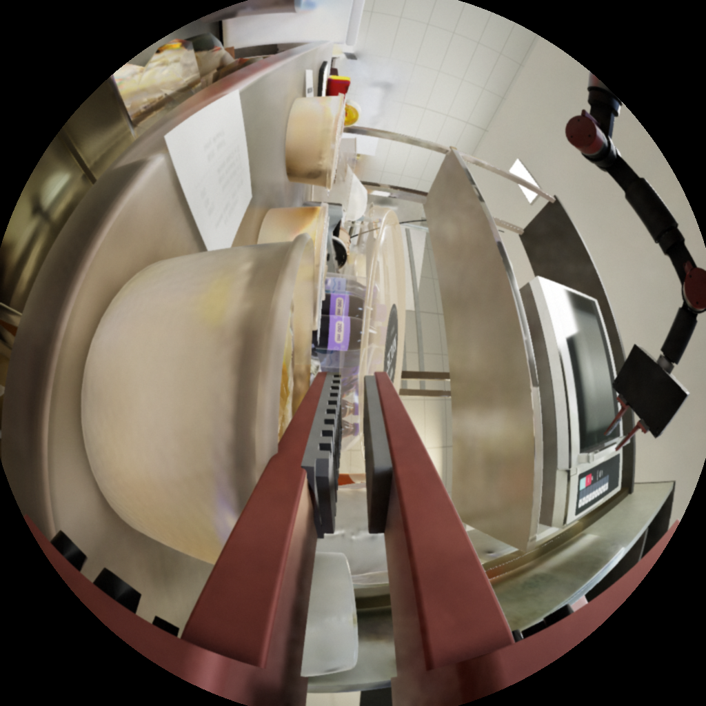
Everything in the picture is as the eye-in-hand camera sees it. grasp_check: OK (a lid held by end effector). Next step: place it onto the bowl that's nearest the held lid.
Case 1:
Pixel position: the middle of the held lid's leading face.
[383, 345]
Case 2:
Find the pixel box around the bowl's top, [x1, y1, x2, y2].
[276, 234, 314, 589]
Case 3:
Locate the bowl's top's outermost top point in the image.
[314, 255]
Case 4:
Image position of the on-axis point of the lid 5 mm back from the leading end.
[391, 346]
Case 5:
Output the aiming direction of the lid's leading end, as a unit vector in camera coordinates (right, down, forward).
[-0.96, -0.08, 0.27]
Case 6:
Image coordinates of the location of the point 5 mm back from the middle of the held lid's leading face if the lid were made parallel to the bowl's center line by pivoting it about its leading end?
[391, 346]
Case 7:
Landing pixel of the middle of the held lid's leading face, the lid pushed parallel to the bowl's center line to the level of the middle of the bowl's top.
[309, 340]
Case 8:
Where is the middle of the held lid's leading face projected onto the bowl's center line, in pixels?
[394, 415]
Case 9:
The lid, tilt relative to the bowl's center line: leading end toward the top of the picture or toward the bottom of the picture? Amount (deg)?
3° up
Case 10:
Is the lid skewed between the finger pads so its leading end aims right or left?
Left
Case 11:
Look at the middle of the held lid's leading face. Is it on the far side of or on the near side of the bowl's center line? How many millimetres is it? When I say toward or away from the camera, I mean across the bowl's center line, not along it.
Can't tell exactly from this view: somewhere between 20 mm to the far side and 31 mm to the far side. I'd look again from closer, or from another side.
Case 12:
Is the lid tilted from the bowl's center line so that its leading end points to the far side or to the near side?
Far side
